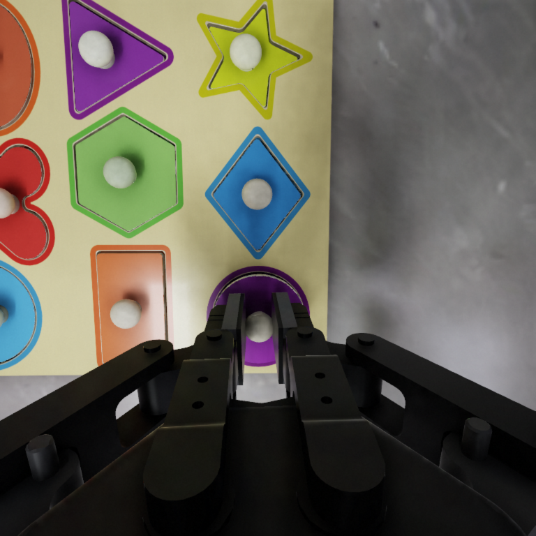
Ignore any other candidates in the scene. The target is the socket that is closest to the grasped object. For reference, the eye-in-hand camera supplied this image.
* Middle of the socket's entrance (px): (258, 317)
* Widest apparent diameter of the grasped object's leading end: 91 px
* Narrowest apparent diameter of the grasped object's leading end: 86 px
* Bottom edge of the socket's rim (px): (258, 361)
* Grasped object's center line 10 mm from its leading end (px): (259, 326)
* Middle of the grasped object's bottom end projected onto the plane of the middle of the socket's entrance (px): (259, 316)
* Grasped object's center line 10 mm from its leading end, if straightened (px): (259, 324)

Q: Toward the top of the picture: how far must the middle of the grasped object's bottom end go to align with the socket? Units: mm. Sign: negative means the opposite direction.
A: -0.4

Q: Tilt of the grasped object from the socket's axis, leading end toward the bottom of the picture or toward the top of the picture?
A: Up
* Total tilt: 5 degrees
